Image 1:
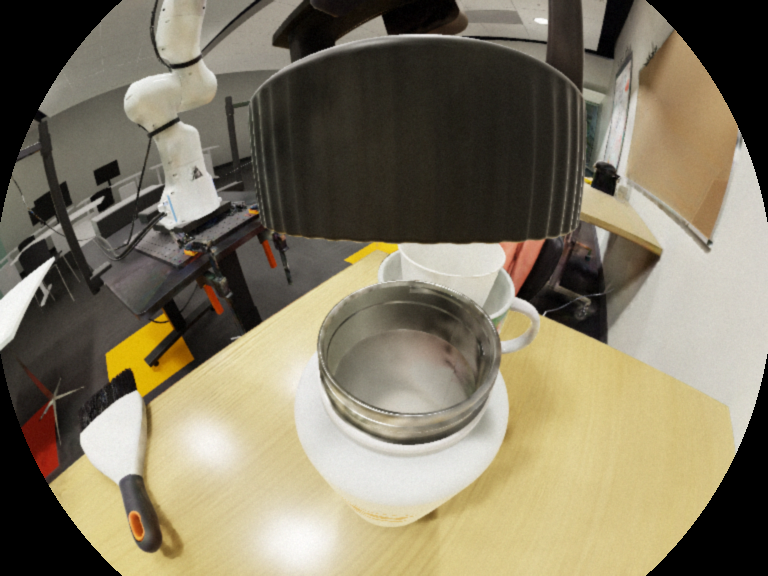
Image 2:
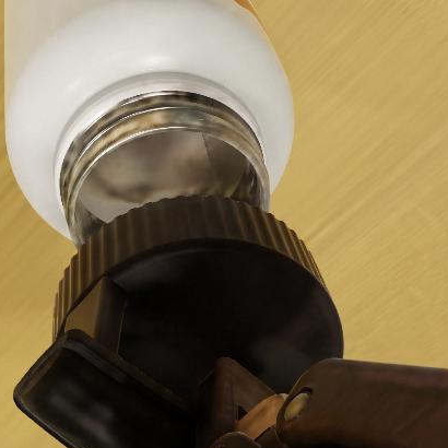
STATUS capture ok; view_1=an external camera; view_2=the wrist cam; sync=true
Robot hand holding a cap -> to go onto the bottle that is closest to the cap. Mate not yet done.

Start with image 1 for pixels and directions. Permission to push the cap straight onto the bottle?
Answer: Not yet. Swing the cap's back end 4 deg to the right and 10 deg nearer to the camera, pivoting on its leading end. Then push it straight on.
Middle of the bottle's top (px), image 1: (410, 332)
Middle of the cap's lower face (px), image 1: (419, 202)
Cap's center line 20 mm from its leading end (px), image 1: (416, 114)
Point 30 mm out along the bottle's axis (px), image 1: (417, 245)
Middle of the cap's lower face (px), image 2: (189, 316)
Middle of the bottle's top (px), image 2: (170, 215)
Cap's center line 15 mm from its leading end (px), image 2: (196, 351)
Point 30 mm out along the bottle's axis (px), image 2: (184, 286)
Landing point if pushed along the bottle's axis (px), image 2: (169, 215)
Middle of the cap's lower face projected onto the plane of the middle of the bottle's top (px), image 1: (409, 332)
